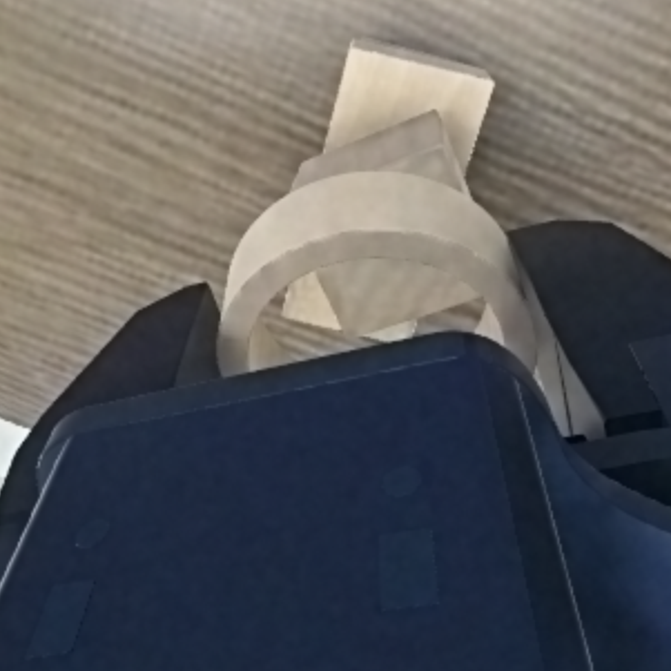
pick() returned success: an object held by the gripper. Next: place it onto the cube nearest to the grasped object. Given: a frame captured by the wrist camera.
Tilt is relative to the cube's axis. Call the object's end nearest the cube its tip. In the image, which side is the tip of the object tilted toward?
Left

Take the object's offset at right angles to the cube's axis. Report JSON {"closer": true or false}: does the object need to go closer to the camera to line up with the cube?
{"closer": false}

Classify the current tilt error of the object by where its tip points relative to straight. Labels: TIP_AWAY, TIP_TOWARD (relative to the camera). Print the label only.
TIP_TOWARD

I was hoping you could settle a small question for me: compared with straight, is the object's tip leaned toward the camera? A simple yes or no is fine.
Yes

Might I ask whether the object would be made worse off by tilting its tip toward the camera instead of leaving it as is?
Yes

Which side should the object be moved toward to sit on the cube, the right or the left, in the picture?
right

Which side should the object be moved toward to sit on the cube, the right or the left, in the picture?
right

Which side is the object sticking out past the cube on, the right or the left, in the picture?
left
